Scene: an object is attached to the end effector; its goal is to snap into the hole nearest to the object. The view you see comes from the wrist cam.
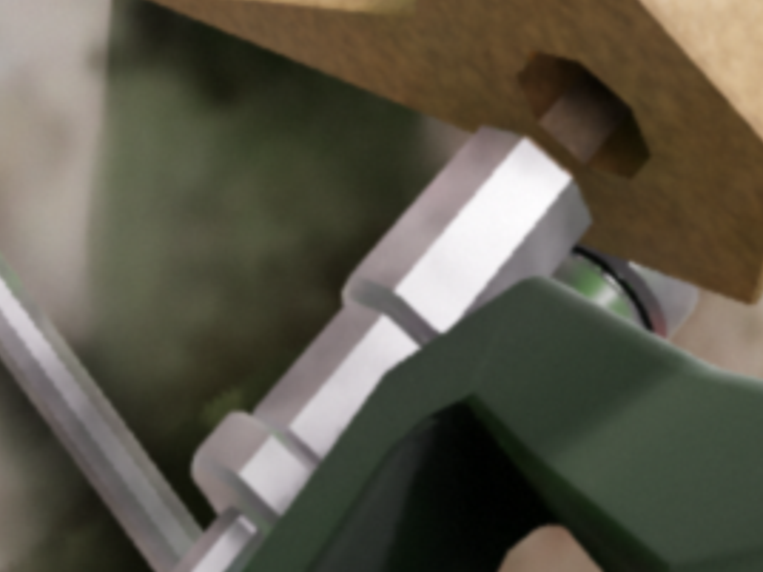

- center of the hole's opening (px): (581, 114)
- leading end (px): (533, 177)
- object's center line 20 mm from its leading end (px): (375, 369)
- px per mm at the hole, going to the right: 12.5
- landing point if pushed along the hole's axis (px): (573, 132)
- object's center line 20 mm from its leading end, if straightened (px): (370, 364)
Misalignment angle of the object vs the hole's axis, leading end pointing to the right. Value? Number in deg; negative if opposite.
-1
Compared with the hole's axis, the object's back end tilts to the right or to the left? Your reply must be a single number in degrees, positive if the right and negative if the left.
1
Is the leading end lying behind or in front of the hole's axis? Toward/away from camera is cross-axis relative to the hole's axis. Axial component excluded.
behind
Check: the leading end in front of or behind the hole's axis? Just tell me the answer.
behind
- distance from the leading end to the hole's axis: 3.4 mm
